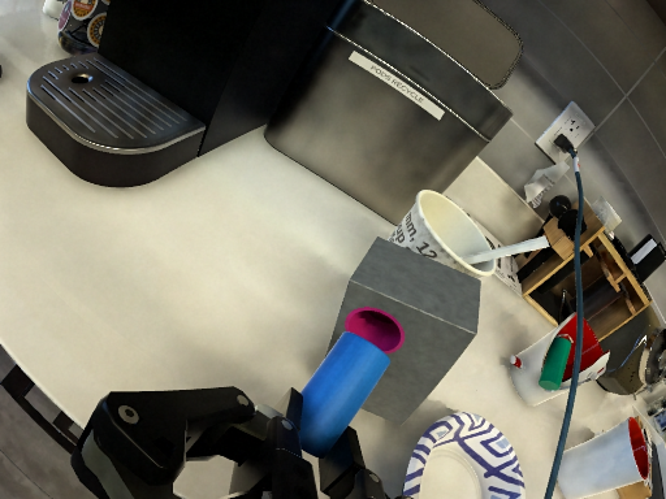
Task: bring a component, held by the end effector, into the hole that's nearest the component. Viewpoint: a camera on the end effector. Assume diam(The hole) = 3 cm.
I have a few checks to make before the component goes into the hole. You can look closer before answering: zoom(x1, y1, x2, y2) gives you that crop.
zoom(260, 259, 500, 499)
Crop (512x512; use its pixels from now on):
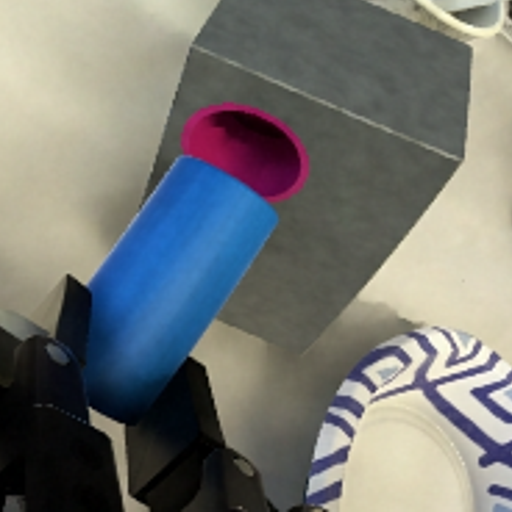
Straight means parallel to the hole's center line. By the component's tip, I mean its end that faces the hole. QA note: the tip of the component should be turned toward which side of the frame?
Left
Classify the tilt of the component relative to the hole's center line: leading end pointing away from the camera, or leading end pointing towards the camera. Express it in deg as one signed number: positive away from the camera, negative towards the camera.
-29
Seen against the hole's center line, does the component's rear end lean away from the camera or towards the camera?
away
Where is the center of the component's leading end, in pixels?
(229, 187)
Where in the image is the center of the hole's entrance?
(243, 156)
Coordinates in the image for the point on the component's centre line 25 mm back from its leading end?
(171, 272)
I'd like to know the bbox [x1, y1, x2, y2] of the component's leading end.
[179, 153, 280, 220]
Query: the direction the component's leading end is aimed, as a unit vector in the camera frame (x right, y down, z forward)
[0.56, -0.74, 0.37]
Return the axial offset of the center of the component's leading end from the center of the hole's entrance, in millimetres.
11
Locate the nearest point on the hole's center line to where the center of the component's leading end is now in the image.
(229, 186)
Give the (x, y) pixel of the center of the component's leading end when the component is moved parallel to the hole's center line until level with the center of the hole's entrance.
(243, 157)
